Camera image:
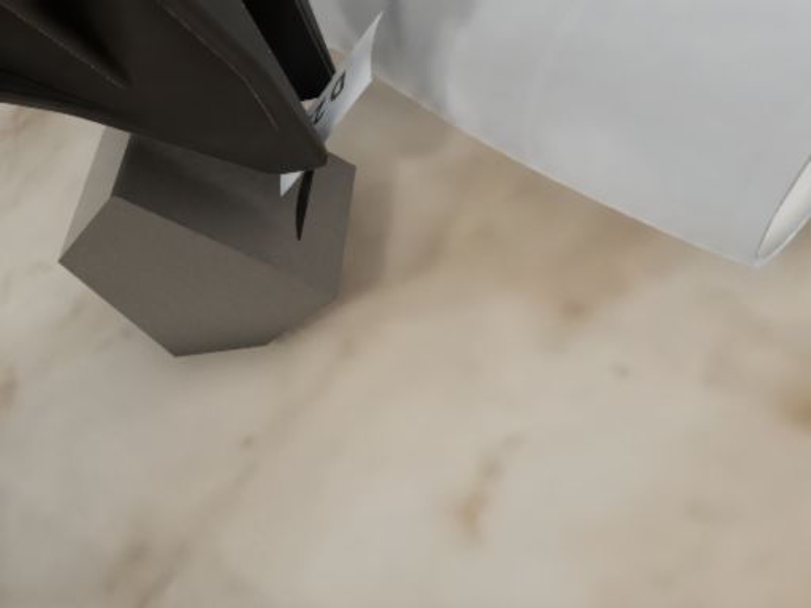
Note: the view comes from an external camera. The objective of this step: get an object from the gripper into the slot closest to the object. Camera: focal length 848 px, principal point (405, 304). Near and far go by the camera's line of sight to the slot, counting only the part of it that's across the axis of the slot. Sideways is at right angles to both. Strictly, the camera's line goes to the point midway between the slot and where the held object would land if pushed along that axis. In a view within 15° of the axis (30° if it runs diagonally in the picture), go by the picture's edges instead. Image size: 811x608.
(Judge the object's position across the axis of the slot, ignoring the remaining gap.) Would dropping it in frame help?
Yes

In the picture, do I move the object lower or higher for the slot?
Move it lower in the picture.

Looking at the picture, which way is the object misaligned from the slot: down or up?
Up

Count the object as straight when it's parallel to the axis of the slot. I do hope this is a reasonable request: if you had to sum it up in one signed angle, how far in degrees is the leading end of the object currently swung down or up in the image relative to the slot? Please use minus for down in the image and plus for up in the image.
-6°

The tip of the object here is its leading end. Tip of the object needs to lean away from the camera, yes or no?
No

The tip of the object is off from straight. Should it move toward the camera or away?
toward
